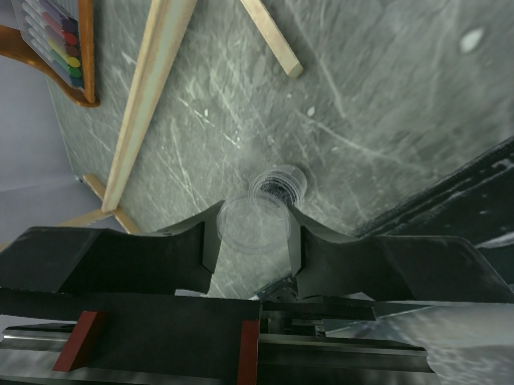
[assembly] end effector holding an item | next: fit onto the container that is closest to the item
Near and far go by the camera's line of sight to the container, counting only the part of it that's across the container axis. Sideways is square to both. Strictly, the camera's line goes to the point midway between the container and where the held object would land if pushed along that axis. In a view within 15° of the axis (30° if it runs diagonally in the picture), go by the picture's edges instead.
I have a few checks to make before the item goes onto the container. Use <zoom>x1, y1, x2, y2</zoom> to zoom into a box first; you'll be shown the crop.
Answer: <zoom>190, 150, 340, 300</zoom>
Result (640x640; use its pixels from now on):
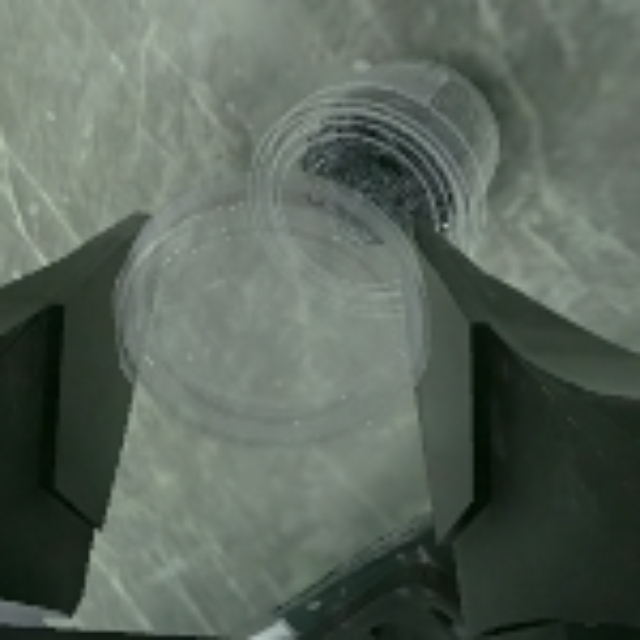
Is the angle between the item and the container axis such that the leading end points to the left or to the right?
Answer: left
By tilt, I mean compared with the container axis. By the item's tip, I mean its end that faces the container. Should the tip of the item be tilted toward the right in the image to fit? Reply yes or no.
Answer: yes
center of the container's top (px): [352, 215]
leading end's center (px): [273, 300]
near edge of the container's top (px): [410, 144]
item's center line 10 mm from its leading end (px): [269, 335]
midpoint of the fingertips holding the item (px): [278, 211]
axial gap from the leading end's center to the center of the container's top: 39.6 mm
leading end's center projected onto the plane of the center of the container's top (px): [344, 213]
